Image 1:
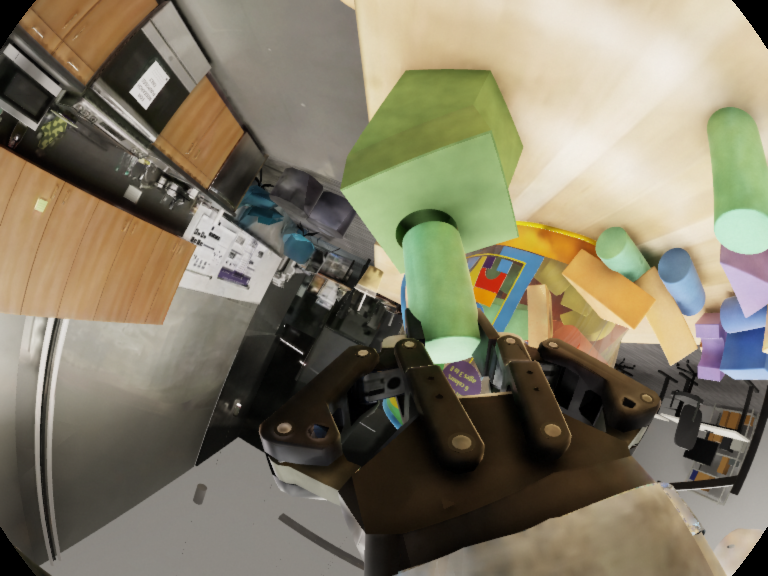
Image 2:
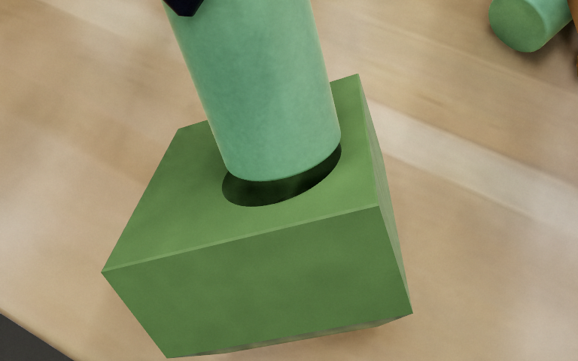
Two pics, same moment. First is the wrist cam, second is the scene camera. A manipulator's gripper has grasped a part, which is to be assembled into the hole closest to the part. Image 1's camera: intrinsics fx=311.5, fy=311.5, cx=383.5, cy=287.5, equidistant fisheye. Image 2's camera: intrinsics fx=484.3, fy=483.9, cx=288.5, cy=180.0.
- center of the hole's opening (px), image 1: (426, 234)
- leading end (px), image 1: (431, 241)
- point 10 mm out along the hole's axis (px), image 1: (428, 245)
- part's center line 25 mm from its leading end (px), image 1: (436, 273)
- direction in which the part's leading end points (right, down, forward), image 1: [-0.02, -0.83, 0.55]
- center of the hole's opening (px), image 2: (280, 166)
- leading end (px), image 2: (282, 148)
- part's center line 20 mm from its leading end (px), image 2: (264, 90)
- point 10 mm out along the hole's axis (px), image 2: (268, 139)
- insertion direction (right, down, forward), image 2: [0.34, 0.79, 0.51]
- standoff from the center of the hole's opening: 5.0 mm
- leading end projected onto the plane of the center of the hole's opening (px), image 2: (288, 161)
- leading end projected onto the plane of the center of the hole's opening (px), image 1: (430, 236)
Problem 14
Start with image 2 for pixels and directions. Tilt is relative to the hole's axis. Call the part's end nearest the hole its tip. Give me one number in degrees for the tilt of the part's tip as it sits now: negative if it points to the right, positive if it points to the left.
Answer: +4°
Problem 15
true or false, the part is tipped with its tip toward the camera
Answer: false
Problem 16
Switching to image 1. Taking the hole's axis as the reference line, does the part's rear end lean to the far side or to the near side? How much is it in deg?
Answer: 5° to the far side
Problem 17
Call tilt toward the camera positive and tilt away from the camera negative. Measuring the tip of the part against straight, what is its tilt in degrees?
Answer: +5°
